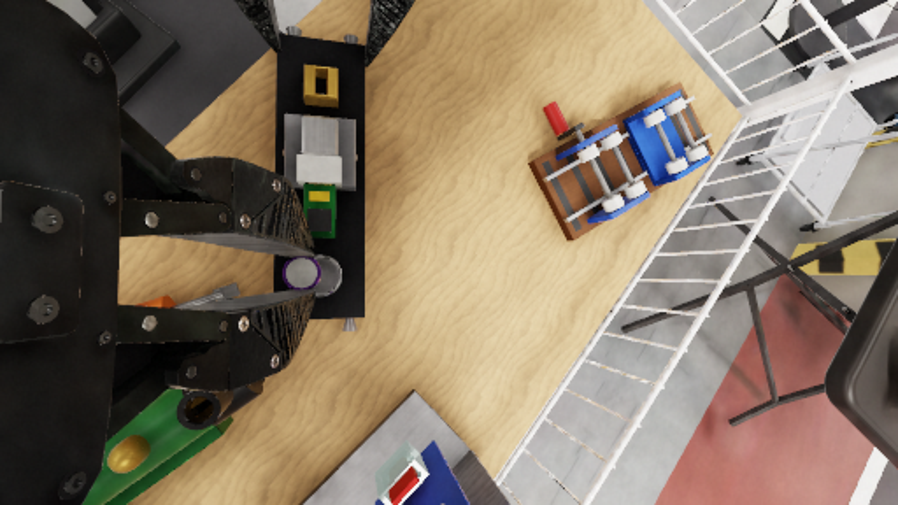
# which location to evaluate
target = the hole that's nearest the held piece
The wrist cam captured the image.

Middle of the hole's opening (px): (319, 275)
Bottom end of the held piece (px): (303, 273)
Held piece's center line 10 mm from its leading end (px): (301, 272)
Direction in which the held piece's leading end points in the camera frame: [-0.27, 0.06, 0.96]
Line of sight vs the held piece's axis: 5°
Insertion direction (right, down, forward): [-0.26, 0.04, 0.97]

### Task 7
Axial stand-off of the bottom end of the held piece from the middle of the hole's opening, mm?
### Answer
Can't tell exactly when looking along the axis: probably 0 to 21 mm. A look from the side would settle it.
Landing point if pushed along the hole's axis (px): (304, 273)
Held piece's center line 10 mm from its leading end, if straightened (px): (301, 273)

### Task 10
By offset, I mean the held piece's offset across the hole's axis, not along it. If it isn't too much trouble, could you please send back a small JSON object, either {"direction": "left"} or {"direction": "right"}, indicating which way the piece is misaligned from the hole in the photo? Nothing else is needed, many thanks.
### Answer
{"direction": "left"}

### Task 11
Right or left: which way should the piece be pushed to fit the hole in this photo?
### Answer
It should be pushed to the right.

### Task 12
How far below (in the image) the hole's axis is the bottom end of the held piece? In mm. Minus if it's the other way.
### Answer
-1
